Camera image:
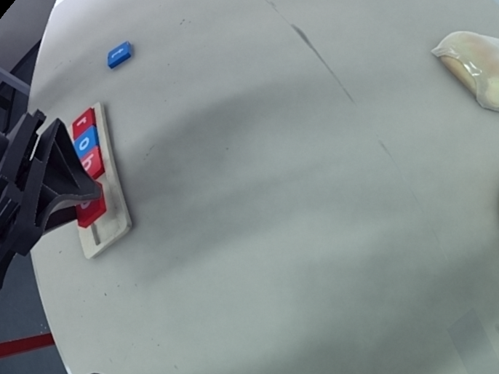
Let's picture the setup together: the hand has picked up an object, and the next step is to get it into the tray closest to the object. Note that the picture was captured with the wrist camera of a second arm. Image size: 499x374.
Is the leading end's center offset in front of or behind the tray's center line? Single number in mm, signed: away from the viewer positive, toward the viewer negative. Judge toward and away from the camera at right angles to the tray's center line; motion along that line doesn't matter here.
-5
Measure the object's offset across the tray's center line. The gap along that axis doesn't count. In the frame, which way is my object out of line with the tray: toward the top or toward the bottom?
bottom
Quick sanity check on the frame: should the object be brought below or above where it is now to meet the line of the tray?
Above
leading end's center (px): [93, 205]
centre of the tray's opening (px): [99, 205]
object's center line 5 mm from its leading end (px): [89, 204]
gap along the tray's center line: 12 mm
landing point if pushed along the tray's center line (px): [101, 208]
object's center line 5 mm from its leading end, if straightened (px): [89, 204]
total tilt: 4 deg
